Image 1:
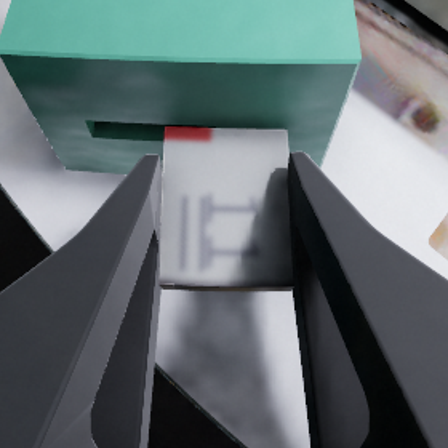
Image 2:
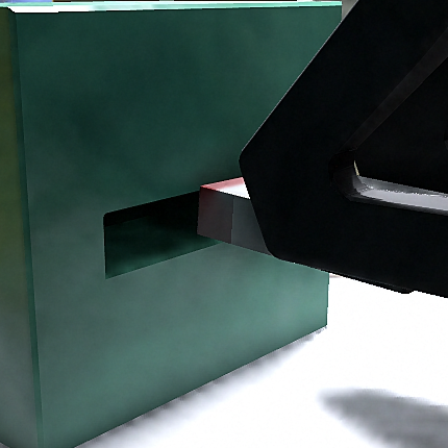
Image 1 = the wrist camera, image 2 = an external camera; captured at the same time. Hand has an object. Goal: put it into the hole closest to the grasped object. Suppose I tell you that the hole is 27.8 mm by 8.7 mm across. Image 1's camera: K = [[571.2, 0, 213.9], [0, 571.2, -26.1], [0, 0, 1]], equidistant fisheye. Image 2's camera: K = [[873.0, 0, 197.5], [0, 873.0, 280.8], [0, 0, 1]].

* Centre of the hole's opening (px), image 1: (151, 132)
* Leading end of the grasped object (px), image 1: (225, 133)
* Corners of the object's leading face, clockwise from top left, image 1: (164, 125), (287, 128), (283, 140), (166, 137)
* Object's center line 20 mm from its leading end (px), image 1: (223, 225)
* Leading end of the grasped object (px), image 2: (252, 196)
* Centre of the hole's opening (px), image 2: (178, 226)
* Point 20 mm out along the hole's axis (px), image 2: (297, 252)
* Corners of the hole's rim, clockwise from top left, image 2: (103, 213), (242, 179), (241, 236), (105, 279)
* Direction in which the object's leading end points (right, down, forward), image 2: [-0.75, -0.26, 0.61]
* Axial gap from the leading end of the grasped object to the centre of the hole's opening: 0.5 mm
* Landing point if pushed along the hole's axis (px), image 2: (250, 196)
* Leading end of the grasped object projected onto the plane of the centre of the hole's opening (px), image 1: (225, 131)
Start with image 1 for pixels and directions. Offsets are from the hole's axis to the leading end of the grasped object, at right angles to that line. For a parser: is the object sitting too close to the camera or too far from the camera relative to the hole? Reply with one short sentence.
It is too close to the camera.
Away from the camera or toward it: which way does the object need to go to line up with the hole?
away
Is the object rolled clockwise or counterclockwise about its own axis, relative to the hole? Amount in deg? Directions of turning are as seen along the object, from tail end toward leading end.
1.3° clockwise
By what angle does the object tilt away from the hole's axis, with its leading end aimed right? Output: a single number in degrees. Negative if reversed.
-0.4
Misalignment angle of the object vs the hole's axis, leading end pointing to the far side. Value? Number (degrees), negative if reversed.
-3.1
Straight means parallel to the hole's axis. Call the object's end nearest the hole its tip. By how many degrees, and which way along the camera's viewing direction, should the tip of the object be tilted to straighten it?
3.1° away from the camera
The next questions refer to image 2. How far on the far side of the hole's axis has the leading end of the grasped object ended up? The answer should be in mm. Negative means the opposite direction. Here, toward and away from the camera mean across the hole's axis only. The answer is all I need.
14.7
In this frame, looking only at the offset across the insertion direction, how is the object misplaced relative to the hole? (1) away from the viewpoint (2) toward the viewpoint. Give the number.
1
